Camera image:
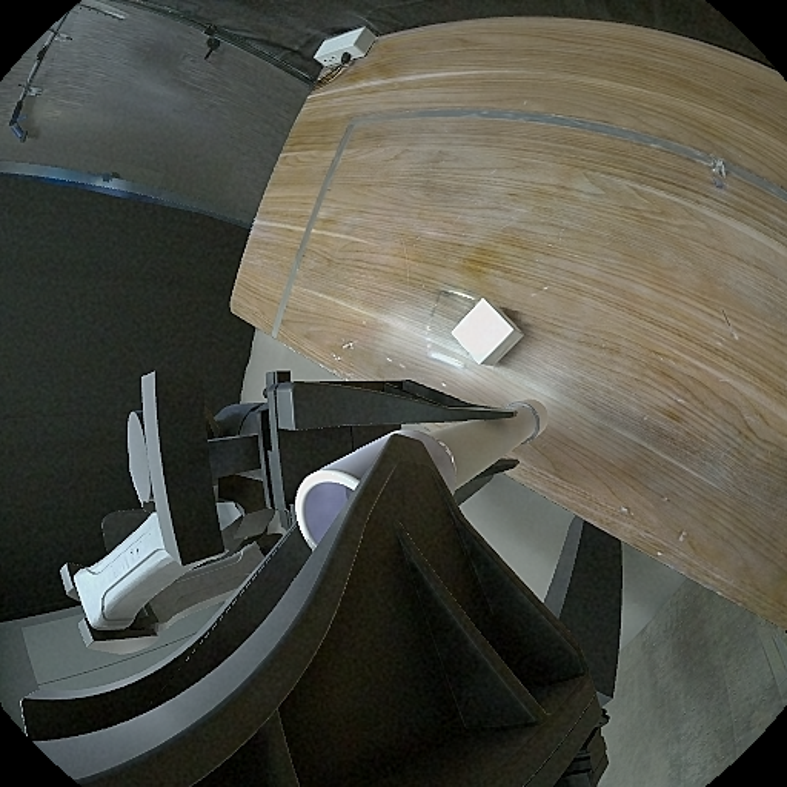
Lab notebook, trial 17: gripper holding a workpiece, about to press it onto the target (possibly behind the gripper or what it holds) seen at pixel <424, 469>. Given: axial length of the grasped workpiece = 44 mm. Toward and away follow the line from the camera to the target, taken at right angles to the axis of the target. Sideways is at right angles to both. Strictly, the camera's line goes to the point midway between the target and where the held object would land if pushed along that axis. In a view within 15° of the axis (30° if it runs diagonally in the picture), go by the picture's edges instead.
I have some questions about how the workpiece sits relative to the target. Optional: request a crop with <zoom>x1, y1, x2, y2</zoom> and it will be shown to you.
<zoom>370, 380, 530, 540</zoom>
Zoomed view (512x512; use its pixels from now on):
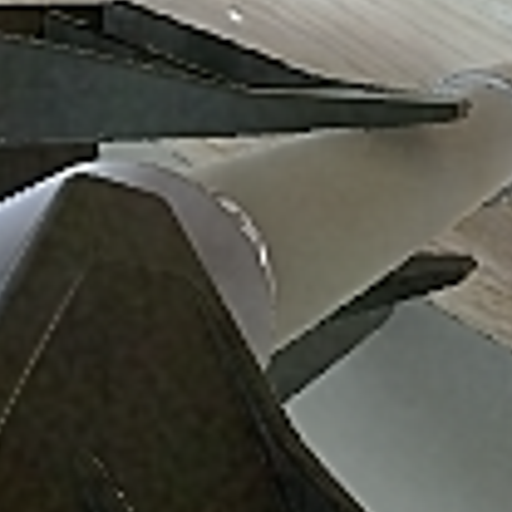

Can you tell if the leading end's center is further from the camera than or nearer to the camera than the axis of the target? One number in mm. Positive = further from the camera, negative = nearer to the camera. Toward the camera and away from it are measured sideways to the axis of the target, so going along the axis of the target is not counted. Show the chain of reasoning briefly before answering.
Leading end at (137, 299), target at (172, 286)
Gap along the axis ≈ 8.3 mm
Pushed straight on, it lands at (172, 283)
Its miss has a component of 1.8 px nearer to the camera
Scale that way ≈ 7.07 px/mm
Offset = 1.8 / 7.07 = 0.3 mm
Answer: -0.3

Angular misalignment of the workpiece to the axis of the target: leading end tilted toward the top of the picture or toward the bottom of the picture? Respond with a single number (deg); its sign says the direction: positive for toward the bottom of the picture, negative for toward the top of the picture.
-9

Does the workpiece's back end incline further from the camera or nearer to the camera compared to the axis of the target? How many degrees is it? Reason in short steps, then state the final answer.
Leading end at (137, 299)
10 mm back along its center line: (96, 332)
If it were straight, that would be at (88, 321)
The difference has a component of 1.9 px nearer to the camera
At about 7.55 px/mm, that's 1.9 / 7.55 = 0.3 mm
Its back end leans asin(0.3 / 10) = 2° that way, so its leading end points further from the camera
Answer: 2 deg nearer

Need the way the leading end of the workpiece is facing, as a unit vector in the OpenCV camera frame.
[0.48, -0.16, 0.86]

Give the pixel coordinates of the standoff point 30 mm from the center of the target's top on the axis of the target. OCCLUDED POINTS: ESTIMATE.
(21, 353)

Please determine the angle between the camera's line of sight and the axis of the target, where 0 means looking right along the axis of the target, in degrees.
32

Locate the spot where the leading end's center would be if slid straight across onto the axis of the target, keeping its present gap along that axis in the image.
(136, 302)
